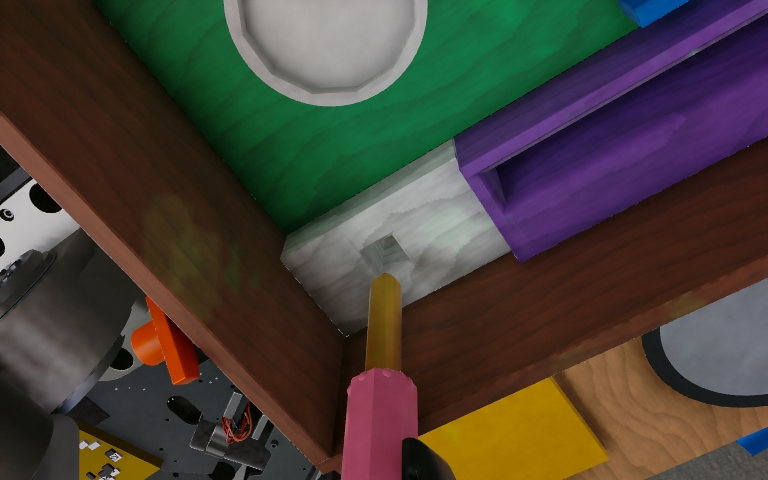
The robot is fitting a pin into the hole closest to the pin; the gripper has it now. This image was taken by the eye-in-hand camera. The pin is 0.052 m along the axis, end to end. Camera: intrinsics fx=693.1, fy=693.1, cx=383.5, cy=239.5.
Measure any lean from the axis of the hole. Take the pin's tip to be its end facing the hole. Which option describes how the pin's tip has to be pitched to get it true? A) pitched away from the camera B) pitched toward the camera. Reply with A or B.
A
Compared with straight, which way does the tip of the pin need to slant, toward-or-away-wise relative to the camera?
Away from the camera
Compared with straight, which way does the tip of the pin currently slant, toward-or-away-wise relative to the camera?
Toward the camera
